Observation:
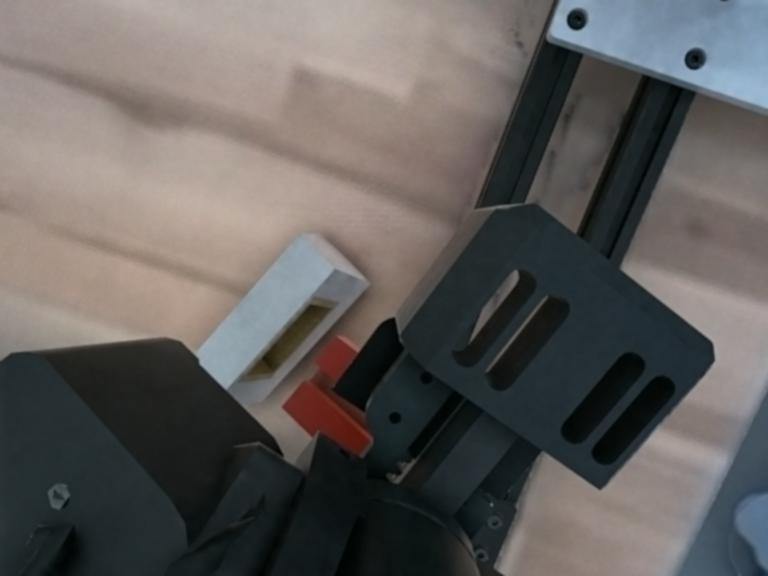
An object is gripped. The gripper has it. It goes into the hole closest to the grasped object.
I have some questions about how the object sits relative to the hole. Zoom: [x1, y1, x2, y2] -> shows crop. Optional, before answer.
[180, 270, 410, 500]
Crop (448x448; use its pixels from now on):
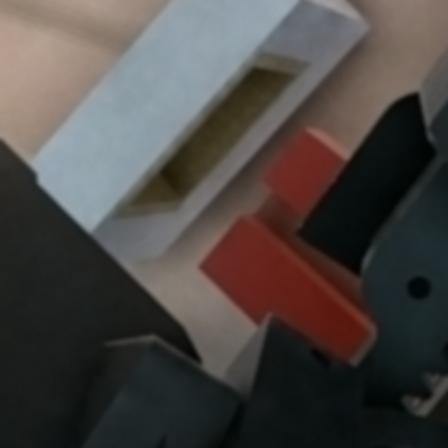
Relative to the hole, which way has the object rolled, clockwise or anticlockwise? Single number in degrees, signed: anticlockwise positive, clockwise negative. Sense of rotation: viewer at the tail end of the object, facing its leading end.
-8
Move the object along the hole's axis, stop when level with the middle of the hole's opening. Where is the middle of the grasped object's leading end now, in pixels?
(214, 139)
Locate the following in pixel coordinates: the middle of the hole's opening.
(215, 137)
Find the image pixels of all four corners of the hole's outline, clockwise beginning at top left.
(253, 66), (297, 74), (181, 200), (127, 206)
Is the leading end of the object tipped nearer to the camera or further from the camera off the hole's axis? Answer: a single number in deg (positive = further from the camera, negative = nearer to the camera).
-3
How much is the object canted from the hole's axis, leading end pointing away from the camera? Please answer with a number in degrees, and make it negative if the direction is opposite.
-3
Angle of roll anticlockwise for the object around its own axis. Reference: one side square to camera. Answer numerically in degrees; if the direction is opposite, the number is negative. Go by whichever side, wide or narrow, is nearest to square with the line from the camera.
13
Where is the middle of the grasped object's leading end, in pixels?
(260, 194)
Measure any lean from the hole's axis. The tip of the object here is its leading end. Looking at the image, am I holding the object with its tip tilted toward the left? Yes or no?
Yes
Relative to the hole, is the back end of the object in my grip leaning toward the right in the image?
Yes
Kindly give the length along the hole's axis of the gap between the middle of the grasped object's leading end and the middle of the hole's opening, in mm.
18.4 mm
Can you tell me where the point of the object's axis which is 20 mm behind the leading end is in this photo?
(323, 248)
